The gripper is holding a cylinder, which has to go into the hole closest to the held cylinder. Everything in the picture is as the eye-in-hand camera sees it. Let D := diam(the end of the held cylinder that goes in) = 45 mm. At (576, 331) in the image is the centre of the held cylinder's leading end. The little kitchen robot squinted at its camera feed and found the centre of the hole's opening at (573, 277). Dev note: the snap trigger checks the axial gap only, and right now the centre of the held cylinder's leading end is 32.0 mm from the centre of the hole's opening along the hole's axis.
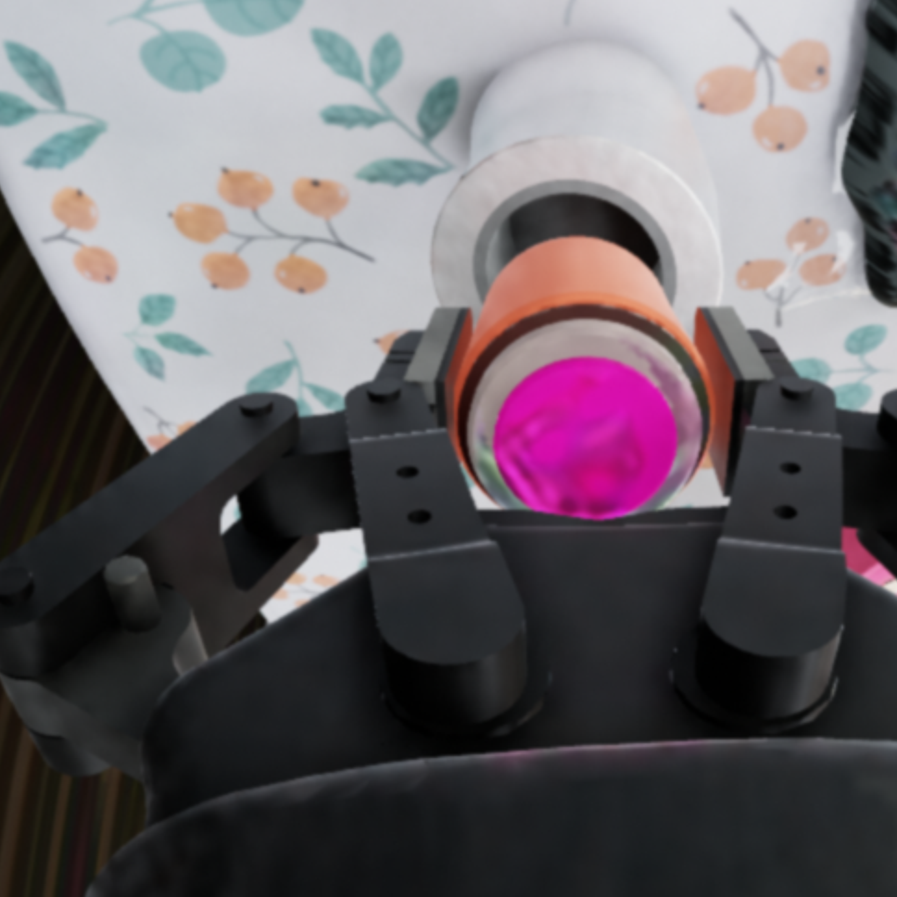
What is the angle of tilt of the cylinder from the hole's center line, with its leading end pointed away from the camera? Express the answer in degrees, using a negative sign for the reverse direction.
15
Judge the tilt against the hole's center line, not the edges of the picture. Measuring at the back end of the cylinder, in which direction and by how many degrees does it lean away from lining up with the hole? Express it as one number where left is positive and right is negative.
-5°
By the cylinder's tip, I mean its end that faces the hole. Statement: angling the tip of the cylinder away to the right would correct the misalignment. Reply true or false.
true
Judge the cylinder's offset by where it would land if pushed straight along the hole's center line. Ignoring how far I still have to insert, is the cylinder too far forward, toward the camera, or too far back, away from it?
It's too far forward.
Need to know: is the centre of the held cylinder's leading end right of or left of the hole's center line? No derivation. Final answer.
Right
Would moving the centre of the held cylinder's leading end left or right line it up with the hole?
Left
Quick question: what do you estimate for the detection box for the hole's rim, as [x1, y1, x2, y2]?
[486, 193, 663, 353]
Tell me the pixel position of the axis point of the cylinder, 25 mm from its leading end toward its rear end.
(578, 370)
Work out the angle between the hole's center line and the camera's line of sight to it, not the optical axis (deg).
29
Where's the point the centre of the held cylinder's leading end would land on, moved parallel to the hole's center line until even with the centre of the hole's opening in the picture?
(592, 268)
